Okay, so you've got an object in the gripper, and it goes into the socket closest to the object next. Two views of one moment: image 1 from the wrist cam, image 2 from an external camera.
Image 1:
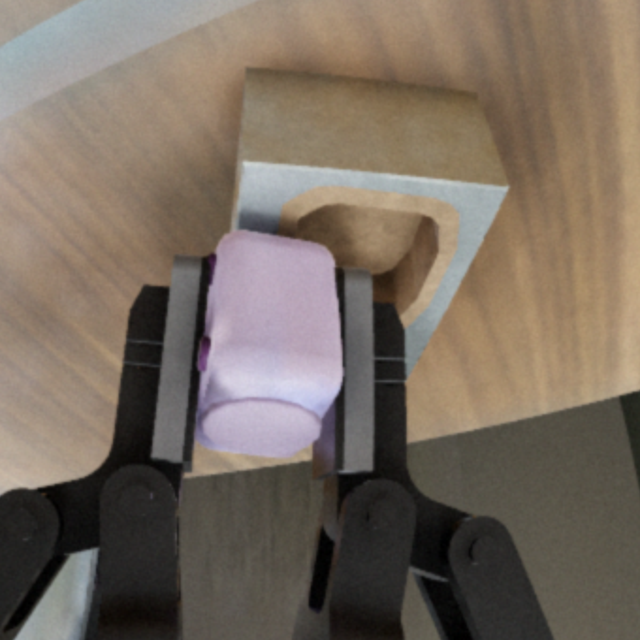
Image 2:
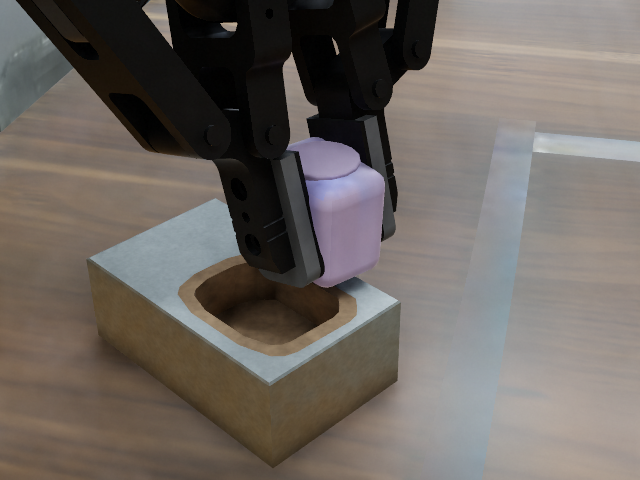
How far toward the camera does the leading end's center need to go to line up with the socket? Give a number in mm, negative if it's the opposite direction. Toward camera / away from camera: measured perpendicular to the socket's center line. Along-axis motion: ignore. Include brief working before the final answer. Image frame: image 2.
Image 2: leading end at (319, 258), socket at (264, 299)
Image 1: leading end at (263, 279), socket at (359, 271)
Let g be the gap along the axis, d the offset away from image 2's camera, and s the offset to the right in image 2
s ≈ 15.9 mm
In image 2 it looks 11.3 mm out along the axis: 0.81 g + 0.59 d - 0.02 s = 11.3
In image 1 it looks -19.1 mm across the axis (right is positive): -0.85 d - 0.53 s = -19.1
Solving: g = 5.2 mm, d = 12.6 mm
=> 12.6
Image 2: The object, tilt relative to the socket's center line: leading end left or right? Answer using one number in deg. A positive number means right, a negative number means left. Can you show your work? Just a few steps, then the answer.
Leading end at (319, 258)
30 mm back along its center line: (319, 168)
If it were straight, that would be at (318, 167)
The difference has a component of 1.4 px right
At about 3.63 px/mm, that's 1.4 / 3.63 = 0.4 mm
Its rear end leans asin(0.4 / 30) = 1° that way, so its leading end points left
=> -1
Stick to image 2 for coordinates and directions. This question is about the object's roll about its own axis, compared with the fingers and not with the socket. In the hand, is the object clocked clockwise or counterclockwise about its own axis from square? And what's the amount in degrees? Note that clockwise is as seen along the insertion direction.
Clockwise, 6°
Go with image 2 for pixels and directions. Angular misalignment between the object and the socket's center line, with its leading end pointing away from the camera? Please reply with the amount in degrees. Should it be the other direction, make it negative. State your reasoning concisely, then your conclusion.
If it were straight, the object would be seen about 56° from end-on
It's seen about 55° from end-on
Its rear end leans 56 - 55 = 1° toward the camera, so its leading end points away from the camera
=> 1
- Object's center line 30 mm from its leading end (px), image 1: (261, 414)
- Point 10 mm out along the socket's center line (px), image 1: (363, 310)
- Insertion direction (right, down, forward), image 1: [0.07, -0.79, 0.61]
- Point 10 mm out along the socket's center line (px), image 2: (263, 270)
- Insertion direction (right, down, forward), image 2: [0.01, 0.84, 0.55]
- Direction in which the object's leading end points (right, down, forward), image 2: [-0.01, 0.83, 0.56]
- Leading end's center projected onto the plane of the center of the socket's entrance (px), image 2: (319, 272)
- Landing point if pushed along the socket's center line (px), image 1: (264, 259)
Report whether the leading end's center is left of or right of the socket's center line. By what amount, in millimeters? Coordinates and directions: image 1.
Left, 19.7 mm
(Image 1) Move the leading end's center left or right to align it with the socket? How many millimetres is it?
Right, 19.7 mm
